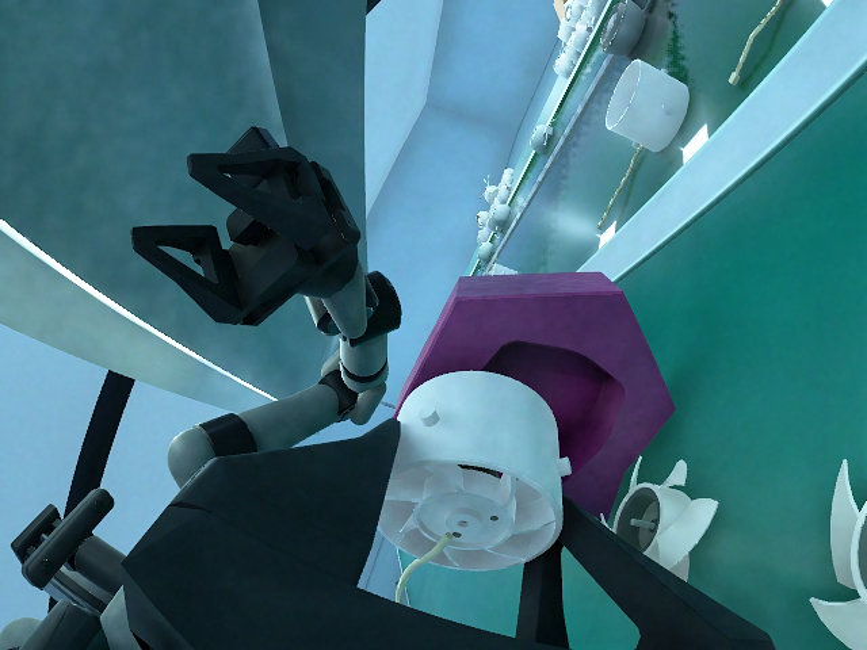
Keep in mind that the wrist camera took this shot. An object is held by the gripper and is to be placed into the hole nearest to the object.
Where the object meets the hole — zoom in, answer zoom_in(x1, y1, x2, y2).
zoom_in(360, 230, 780, 650)
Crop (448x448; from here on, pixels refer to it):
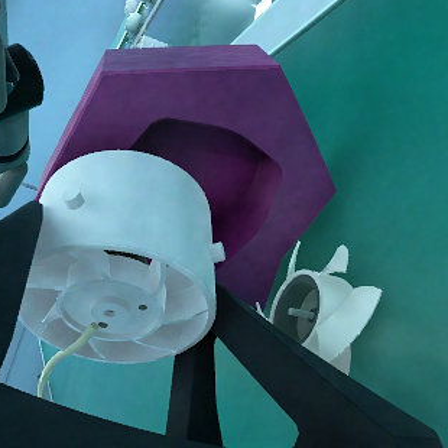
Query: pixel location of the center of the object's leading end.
[123, 220]
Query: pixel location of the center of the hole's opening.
[190, 203]
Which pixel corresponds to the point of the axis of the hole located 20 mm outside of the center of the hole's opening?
[198, 244]
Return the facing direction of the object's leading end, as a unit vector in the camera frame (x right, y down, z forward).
[0.18, -0.47, 0.87]
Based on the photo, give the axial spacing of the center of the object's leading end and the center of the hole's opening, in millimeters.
6.4 mm
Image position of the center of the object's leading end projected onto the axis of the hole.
[192, 215]
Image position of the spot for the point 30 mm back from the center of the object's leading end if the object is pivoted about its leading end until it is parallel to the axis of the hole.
[121, 293]
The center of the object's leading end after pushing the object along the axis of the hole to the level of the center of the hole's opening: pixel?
[124, 208]
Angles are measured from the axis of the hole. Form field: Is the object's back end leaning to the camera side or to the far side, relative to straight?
The back end leans 7° to the far side.
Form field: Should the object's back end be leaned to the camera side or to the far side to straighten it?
The back end should be leaned 7° to the camera side.
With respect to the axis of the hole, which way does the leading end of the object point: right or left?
Right
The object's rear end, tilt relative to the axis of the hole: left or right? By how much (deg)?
Left, 6 degrees
